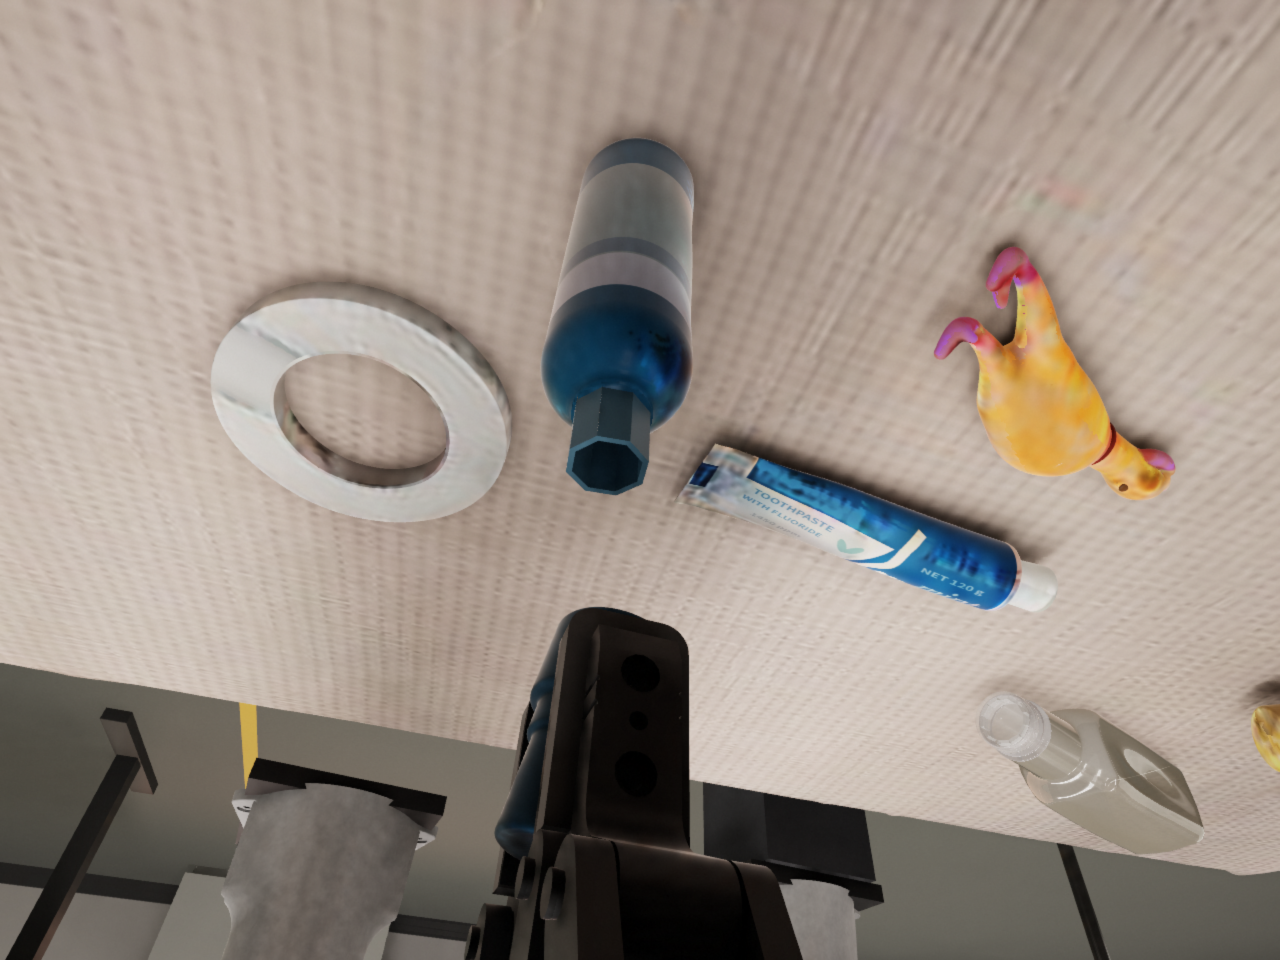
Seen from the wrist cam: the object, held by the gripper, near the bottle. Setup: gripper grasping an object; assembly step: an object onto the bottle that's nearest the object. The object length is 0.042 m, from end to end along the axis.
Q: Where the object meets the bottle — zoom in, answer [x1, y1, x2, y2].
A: [420, 350, 820, 750]
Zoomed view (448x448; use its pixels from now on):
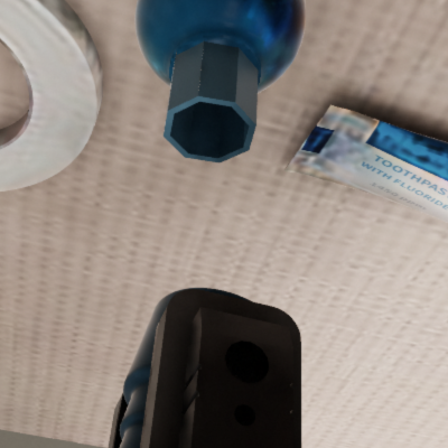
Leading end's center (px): (219, 328)
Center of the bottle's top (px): (208, 131)
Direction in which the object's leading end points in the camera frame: [0.24, -0.65, 0.73]
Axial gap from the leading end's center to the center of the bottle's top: 37.2 mm
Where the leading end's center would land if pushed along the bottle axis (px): (230, 173)
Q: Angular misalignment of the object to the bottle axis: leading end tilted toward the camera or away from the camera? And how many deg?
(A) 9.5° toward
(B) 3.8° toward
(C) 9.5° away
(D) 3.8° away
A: D
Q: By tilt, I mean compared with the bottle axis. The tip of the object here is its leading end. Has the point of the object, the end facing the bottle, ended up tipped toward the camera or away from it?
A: Away from it
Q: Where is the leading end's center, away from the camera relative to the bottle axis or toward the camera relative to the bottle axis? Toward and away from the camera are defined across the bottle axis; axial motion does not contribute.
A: Away
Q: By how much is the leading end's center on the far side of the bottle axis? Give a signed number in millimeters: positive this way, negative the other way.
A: 12.2
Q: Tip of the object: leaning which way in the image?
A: Right
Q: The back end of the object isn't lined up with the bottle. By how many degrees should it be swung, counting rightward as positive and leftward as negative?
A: +11.7°
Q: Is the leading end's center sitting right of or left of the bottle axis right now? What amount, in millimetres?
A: Right, 5.3 mm
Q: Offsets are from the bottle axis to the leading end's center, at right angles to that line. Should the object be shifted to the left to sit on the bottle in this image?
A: Yes
